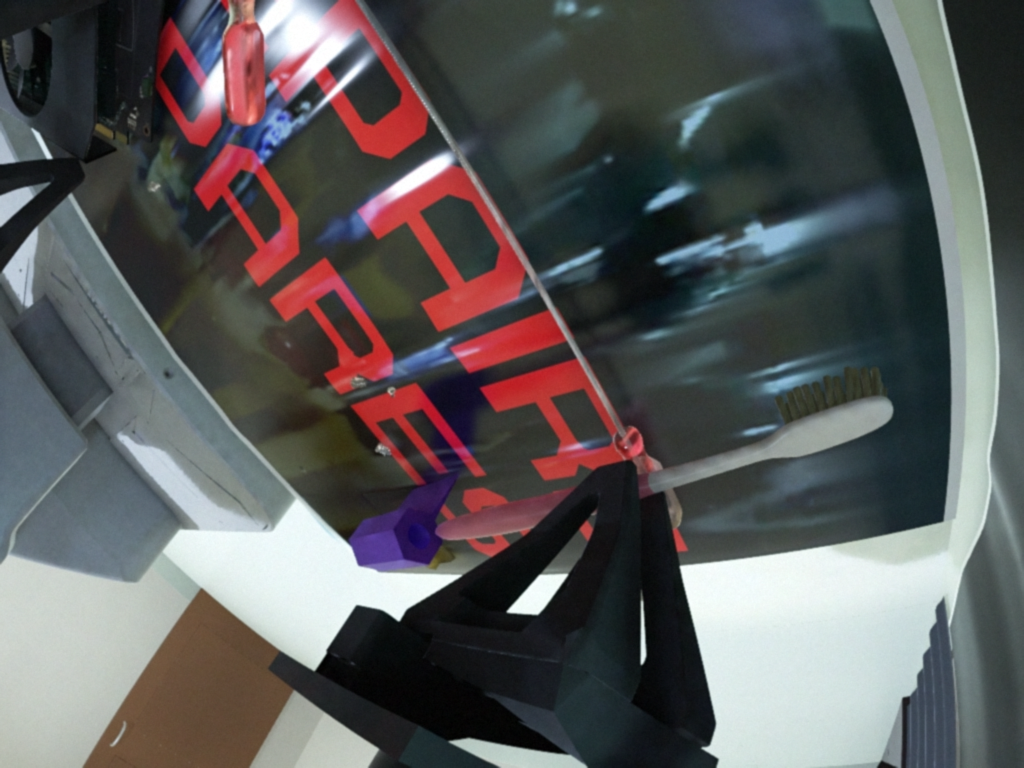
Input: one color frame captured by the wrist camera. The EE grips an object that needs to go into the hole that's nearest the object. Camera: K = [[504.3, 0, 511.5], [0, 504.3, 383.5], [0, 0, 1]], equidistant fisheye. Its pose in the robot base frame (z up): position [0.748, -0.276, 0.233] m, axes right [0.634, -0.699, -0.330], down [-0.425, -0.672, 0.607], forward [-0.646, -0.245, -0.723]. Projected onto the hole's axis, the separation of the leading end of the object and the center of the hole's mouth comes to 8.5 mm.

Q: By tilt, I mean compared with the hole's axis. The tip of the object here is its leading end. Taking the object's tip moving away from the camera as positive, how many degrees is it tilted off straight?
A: 2.2°
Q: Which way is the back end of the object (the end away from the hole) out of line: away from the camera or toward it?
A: Toward it
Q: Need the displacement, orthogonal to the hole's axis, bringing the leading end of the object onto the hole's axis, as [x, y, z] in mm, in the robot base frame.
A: [0.4, 3.1, 3.1]
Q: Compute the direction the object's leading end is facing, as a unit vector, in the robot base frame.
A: [-0.99, 0.09, -0.04]
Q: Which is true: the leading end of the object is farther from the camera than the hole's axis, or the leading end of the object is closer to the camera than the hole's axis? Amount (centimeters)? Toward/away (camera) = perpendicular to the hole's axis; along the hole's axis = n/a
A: farther, 0.4 cm
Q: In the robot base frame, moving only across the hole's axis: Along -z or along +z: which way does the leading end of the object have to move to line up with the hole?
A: +z
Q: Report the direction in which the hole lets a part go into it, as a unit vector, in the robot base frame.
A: [-0.99, 0.11, 0.00]
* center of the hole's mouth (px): [419, 536]
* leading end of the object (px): [437, 532]
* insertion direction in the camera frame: [-0.71, 0.35, 0.61]
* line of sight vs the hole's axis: 36.2 degrees
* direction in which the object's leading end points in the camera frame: [-0.69, 0.34, 0.65]
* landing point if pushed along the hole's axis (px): [426, 535]
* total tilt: 2.3 degrees
